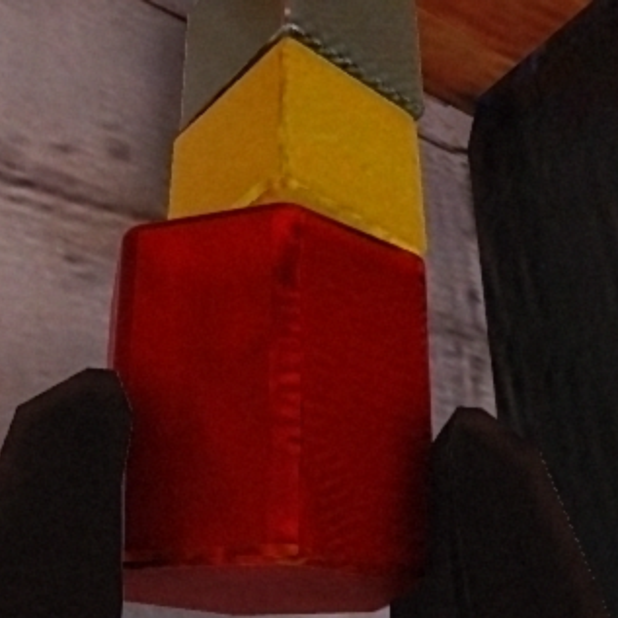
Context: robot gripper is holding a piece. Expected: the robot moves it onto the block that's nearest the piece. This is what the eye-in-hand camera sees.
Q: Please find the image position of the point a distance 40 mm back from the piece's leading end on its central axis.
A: (256, 586)

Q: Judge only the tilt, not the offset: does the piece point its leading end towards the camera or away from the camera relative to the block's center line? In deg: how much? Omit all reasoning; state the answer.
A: Towards, 9.9°

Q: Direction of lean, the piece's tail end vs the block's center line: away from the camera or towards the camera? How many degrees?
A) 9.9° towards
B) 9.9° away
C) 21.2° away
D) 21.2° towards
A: B

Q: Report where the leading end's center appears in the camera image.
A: (263, 278)

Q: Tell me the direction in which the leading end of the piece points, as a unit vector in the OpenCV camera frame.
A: [0.02, -0.94, 0.34]

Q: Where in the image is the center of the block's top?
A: (293, 268)

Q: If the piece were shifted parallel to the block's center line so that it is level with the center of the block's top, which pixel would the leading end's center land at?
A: (264, 189)

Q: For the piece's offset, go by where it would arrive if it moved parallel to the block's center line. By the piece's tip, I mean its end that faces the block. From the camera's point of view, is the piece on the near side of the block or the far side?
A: The near side.

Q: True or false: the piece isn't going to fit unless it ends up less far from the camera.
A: False

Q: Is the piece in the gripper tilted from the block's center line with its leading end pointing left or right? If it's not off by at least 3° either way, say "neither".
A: neither

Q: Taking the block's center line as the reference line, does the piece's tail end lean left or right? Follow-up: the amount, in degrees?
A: Left, 0.5°

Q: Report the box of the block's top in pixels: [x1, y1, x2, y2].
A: [163, 179, 426, 339]

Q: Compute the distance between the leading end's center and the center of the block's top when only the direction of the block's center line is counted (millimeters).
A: 15.0 mm

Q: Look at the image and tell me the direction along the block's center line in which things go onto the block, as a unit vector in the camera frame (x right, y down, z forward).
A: [0.02, -0.87, 0.50]

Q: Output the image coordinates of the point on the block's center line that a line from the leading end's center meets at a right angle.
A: (293, 351)
